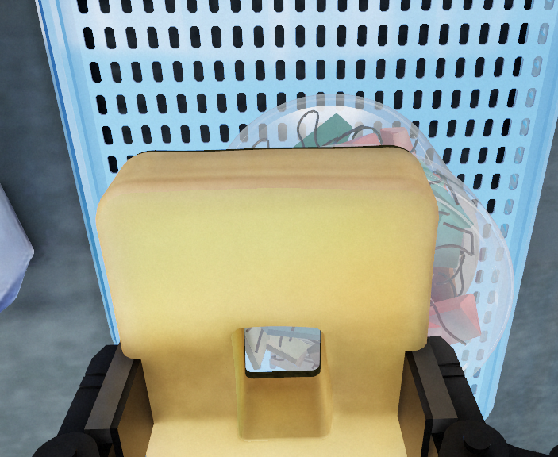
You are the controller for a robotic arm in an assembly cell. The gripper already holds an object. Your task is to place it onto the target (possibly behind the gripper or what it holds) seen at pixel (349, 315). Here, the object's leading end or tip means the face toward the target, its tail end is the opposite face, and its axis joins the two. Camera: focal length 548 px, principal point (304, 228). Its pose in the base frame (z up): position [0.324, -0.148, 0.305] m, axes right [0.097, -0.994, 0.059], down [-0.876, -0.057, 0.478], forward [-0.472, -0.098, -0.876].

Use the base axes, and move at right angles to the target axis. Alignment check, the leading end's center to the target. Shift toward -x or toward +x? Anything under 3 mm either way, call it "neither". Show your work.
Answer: Move to the right ≈ 21.5 mm, along [0.20, -0.98, 0.00]
Move away from the viewer ≈ 2.5 mm, along [-0.98, -0.20, 0.00]
x: 21.5 × 0.2 + 2.5 × -0.98 = 1.8 mm
Final answer: neither
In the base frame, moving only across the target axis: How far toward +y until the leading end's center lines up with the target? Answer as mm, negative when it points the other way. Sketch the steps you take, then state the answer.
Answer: Move to the right ≈ 21.5 mm, along [0.20, -0.98, 0.00]
Move away from the viewer ≈ 2.5 mm, along [-0.98, -0.20, 0.00]
y: 21.5 × -0.98 + 2.5 × -0.2 = -21.6 mm
Final answer: -21.6
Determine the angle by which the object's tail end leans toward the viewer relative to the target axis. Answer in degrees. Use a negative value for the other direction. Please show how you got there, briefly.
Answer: If it were straight, the object would be seen about 39° from end-on
It's seen about 40° from end-on
Its tail end leans 40 - 39 = 1° away from the viewer, so its leading end points toward the viewer
Final answer: -1
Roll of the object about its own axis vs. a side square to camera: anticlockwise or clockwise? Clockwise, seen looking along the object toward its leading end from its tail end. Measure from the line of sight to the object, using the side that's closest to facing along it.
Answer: anticlockwise
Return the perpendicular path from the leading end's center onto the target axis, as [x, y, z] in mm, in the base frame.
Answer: [1.8, -21.6, 0.0]
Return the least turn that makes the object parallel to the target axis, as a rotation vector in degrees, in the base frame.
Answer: [1, 2, 0]
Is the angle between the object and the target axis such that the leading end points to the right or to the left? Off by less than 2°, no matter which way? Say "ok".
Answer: ok
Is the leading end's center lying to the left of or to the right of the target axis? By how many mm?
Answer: 21.5 mm left
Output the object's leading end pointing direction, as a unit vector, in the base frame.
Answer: [0.03, -0.02, -1.00]
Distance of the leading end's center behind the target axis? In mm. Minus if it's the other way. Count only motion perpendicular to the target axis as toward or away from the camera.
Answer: -2.5
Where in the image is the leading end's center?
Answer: (276, 326)
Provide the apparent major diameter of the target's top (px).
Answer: 338
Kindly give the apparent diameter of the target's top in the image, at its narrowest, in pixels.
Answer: 268
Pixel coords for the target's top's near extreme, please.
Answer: (337, 159)
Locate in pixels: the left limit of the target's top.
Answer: (183, 335)
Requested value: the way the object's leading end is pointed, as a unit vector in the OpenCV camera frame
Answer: [-0.04, -0.50, 0.86]
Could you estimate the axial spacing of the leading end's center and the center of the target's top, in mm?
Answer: 4.2
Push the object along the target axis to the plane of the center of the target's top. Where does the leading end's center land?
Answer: (276, 317)
